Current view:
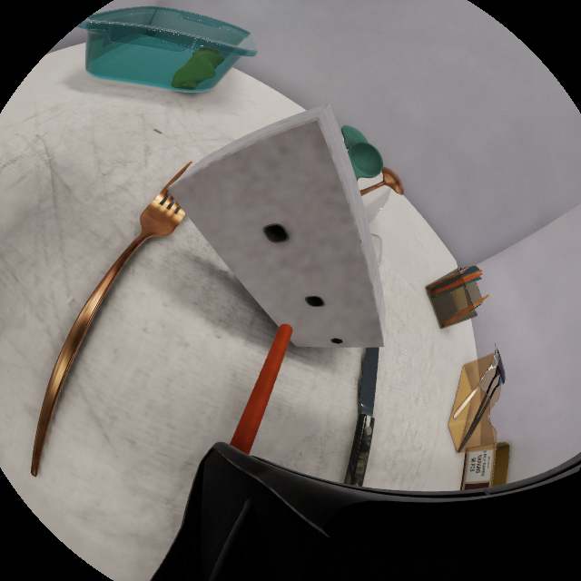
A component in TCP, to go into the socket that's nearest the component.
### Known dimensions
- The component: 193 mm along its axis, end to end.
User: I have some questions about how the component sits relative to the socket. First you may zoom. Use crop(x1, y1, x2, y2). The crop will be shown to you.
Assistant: crop(190, 240, 400, 450)
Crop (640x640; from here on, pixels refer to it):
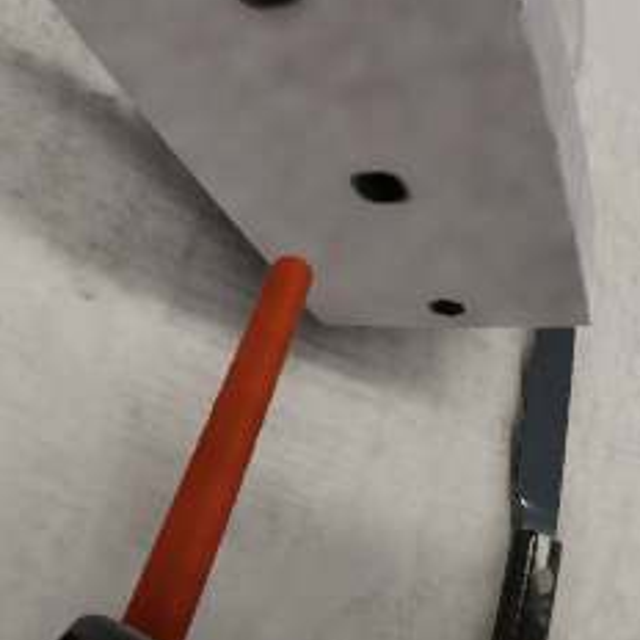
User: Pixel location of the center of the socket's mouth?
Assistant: (380, 188)
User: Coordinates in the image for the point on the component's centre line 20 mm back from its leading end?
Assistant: (242, 404)
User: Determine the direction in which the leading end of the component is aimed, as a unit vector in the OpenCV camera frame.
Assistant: [0.30, -0.73, 0.62]
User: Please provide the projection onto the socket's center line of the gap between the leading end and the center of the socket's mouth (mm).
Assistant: 20.7
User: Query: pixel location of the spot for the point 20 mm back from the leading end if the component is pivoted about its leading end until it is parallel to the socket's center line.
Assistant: (255, 411)
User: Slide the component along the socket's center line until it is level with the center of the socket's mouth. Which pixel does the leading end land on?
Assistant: (331, 137)
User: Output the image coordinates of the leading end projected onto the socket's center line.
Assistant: (353, 309)
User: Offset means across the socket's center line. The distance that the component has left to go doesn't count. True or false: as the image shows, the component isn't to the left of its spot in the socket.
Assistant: False
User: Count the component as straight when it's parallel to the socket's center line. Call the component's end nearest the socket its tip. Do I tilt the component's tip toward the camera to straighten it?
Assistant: Yes.
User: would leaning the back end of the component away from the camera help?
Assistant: yes
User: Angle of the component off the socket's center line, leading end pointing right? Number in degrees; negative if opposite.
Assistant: 4.4
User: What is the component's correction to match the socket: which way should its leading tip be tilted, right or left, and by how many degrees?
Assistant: Left, 4.4 degrees
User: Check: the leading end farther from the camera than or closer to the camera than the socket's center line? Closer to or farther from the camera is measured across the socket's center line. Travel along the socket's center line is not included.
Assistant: Closer
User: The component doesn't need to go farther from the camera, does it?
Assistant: Yes, it does.
